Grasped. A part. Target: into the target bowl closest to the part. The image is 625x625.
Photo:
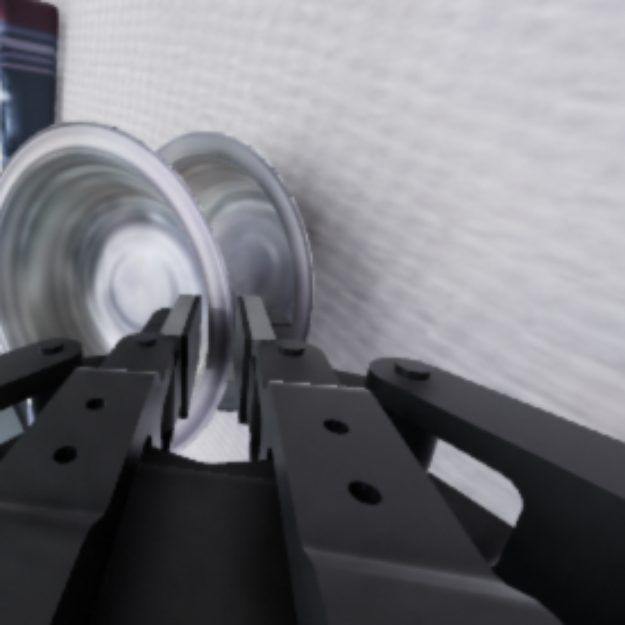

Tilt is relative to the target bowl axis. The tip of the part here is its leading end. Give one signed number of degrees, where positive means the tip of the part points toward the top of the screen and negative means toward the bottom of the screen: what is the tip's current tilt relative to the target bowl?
3

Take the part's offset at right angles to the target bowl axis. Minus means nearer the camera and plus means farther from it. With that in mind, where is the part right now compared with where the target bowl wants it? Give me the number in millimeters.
+11.9 mm

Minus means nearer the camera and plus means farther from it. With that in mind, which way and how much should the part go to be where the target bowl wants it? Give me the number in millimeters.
-11.9 mm

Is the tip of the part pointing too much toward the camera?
No
